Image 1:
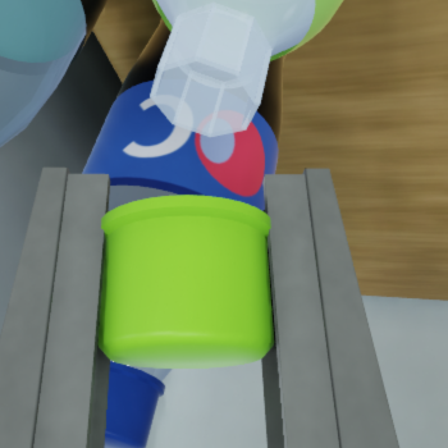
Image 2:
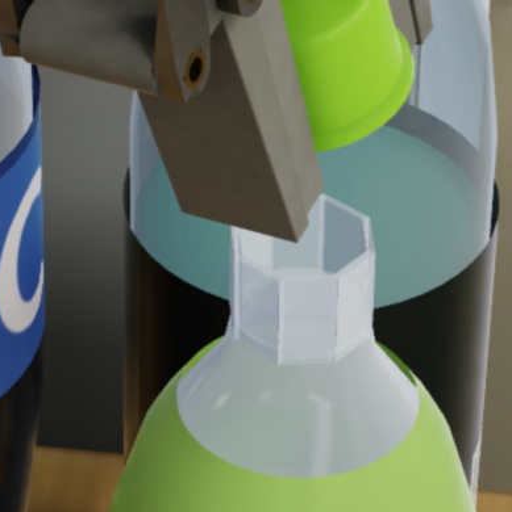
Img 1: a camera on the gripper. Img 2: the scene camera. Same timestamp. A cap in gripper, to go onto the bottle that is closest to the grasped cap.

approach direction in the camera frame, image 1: [0.22, -0.78, 0.58]
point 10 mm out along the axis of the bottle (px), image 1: (194, 131)
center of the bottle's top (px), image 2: (302, 236)
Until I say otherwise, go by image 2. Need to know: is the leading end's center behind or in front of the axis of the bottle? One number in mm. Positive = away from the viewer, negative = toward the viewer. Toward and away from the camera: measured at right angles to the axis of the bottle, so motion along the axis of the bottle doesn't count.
-6
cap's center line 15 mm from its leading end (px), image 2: (300, 21)
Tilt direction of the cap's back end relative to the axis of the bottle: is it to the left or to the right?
left
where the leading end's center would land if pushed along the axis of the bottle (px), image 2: (313, 259)
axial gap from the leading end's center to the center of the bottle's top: 38 mm
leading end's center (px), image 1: (186, 231)
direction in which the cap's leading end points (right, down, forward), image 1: [-0.01, -0.89, 0.46]
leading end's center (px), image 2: (319, 84)
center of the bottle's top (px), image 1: (203, 100)
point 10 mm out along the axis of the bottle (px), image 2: (304, 192)
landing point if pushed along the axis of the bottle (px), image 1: (224, 90)
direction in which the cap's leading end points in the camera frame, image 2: [0.23, 0.67, 0.71]
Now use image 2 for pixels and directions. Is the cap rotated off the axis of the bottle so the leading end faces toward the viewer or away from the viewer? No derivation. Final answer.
away
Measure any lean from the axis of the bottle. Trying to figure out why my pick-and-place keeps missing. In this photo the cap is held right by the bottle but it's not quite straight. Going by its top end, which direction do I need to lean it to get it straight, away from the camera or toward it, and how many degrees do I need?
Away from the camera, 9°
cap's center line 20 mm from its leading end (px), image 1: (186, 340)
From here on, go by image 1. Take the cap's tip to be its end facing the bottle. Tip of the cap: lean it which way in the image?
Right
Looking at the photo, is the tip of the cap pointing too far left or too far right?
It's pointing too far left.
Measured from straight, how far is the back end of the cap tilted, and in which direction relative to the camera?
7°, away from the camera
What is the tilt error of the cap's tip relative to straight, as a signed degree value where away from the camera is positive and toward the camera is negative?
-7°
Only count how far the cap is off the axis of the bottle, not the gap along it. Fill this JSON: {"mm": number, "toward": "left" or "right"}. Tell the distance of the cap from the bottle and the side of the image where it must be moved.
{"mm": 4, "toward": "left"}
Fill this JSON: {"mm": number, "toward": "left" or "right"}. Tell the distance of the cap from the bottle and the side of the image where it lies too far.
{"mm": 4, "toward": "right"}
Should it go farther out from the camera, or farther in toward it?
Farther out from the camera, 5 mm.
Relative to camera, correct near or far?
Far
